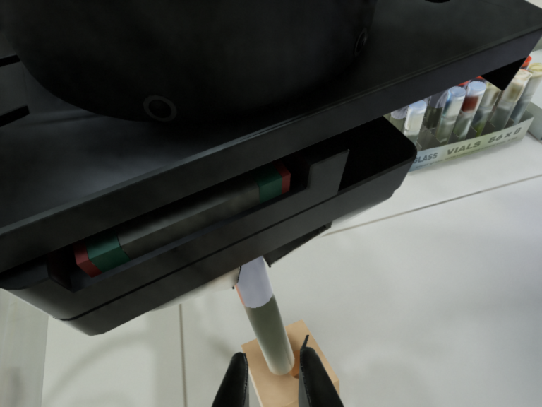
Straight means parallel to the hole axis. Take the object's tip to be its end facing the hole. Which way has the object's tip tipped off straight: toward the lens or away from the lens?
Away from the lens, by 2°.

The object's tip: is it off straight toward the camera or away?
Away, by 2°.

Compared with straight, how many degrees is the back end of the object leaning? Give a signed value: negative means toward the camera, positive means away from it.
-2°

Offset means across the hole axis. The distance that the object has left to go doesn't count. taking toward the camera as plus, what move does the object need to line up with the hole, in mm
-6.3 mm

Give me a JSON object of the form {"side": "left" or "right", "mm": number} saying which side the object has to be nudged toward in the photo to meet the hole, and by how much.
{"side": "right", "mm": 10.9}

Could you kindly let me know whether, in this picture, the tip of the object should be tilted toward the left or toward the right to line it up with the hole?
The tip should be tilted toward the left.

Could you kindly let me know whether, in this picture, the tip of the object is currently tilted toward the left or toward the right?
The tip is tilted toward the right.

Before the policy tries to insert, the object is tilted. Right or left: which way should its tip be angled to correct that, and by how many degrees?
Left, 5 degrees
